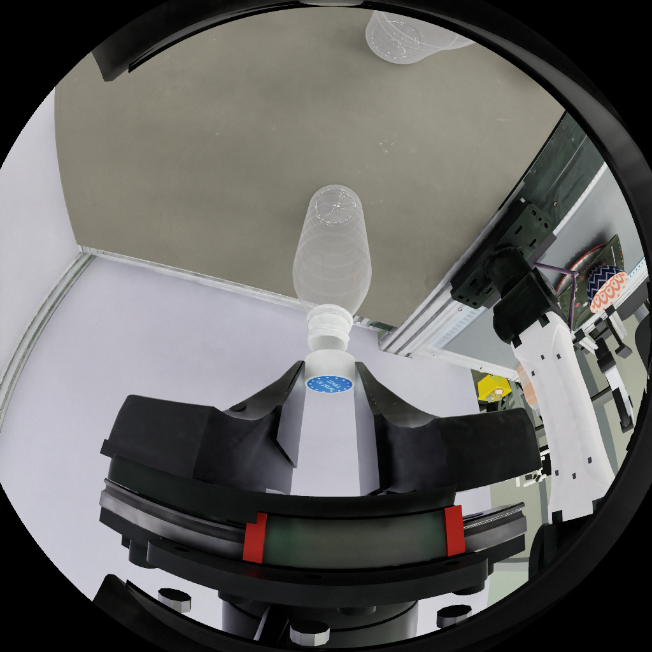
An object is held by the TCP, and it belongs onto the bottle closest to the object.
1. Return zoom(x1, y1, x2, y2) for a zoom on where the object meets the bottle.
zoom(290, 310, 390, 410)
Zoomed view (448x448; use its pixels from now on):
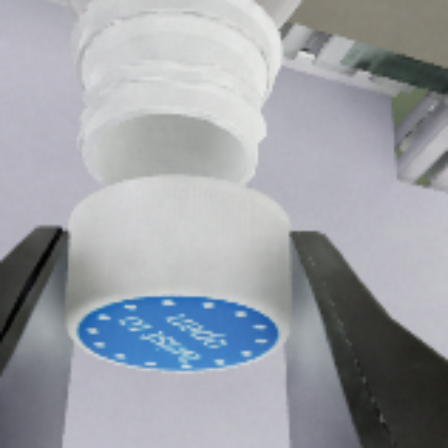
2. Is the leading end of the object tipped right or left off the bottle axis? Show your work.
Leading end at (179, 230)
10 mm back along its center line: (178, 297)
If it were straight, that would be at (176, 296)
The difference has a component of 2.4 px right
At about 7.59 px/mm, that's 2.4 / 7.59 = 0.3 mm
Its rear end leans asin(0.3 / 10) = 2° that way, so its leading end points left
=> Left
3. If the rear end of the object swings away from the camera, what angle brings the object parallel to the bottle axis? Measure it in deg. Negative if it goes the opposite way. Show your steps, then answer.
Leading end at (179, 230)
10 mm back along its center line: (178, 297)
If it were straight, that would be at (176, 296)
The difference has a component of 1.9 px away from the camera
At about 3.45 px/mm, that's 1.9 / 3.45 = 0.6 mm
Its rear end leans asin(0.6 / 10) = 3° that way, so its leading end points towards the camera
=> -3
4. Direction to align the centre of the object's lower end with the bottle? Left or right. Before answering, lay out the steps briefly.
Leading end at (179, 230), bottle at (169, 161)
Gap along the axis ≈ 11.1 mm
Pushed straight on, it lands at (183, 162)
Its miss has a component of 13.8 px right
Scale that way ≈ 7.04 px/mm
Offset = 13.8 / 7.04 = 2.0 mm
=> Left
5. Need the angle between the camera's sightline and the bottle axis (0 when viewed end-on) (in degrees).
56°
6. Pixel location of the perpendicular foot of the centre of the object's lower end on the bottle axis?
(165, 229)
